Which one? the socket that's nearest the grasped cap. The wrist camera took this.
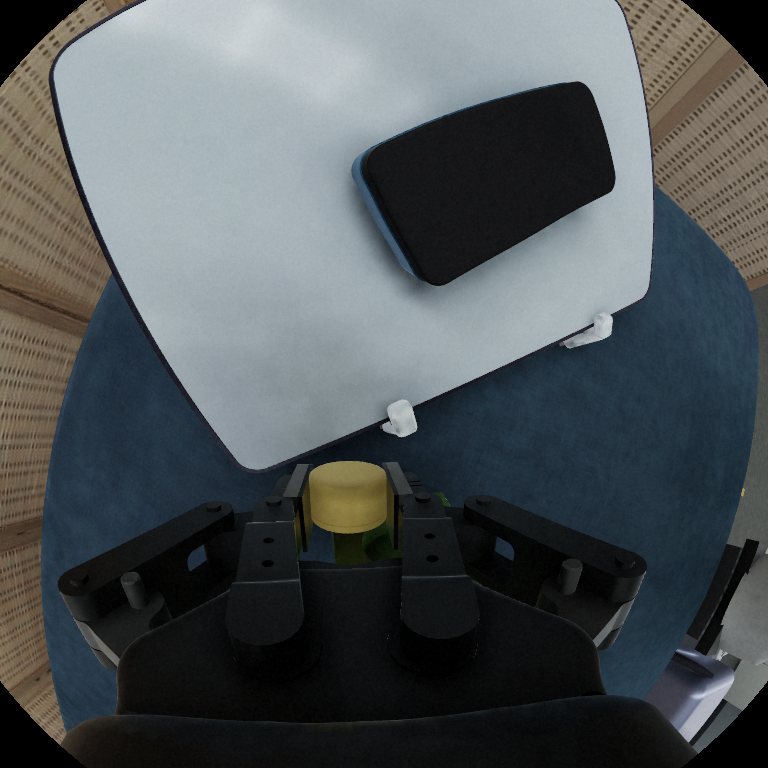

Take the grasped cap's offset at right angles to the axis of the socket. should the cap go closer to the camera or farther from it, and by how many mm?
closer to the camera, 5 mm
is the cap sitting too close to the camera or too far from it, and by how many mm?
too far from the camera, 5 mm
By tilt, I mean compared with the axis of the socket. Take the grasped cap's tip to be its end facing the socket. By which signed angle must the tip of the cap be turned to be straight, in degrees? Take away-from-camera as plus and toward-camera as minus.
+14°
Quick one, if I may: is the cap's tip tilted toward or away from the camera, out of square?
Toward
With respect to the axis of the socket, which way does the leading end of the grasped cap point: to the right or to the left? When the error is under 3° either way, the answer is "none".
none
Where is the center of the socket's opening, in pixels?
[403, 540]
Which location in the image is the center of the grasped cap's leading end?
[349, 514]
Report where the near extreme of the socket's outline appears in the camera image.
[405, 571]
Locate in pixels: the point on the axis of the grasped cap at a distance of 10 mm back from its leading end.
[348, 492]
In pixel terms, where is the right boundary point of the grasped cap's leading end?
[387, 514]
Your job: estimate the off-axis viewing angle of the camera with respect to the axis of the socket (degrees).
44°
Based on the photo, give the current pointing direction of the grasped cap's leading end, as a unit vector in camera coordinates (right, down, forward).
[0.00, 0.99, 0.10]
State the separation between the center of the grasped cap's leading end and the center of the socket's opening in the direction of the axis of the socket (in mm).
11 mm
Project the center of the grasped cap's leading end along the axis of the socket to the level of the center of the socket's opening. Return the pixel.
[350, 532]
